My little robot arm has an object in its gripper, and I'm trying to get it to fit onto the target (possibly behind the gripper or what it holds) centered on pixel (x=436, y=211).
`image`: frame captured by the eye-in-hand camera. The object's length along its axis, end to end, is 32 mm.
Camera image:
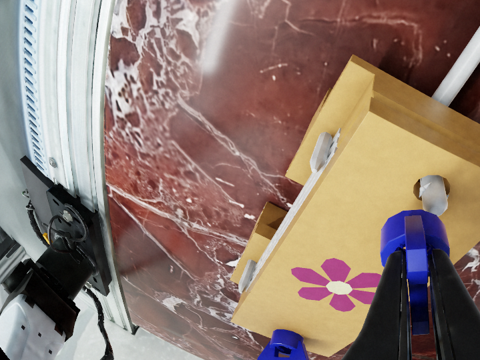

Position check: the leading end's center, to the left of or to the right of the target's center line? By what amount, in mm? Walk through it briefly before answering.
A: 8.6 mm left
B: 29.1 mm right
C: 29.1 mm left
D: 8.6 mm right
Leading end at (413, 233), target at (436, 211)
Gap along the axis ≈ 10.1 mm
Pushed straight on, it lands at (412, 212)
Its miss has a component of 24.2 px to the left
Scale that way ≈ 2.81 px/mm
Offset = 24.2 / 2.81 = 8.6 mm
So: A
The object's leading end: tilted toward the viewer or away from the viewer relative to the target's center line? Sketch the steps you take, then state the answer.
Leading end at (413, 233)
30 mm back along its center line: (419, 301)
If it were straight, that would be at (418, 307)
The difference has a component of 5.7 px toward the viewer
At about 1.74 px/mm, that's 5.7 / 1.74 = 3.3 mm
Its tail end leans asin(3.3 / 30) = 6° that way, so its leading end points away from the viewer
So: away
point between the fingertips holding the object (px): (416, 264)
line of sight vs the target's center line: 44°
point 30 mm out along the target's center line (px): (446, 278)
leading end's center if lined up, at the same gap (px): (439, 231)
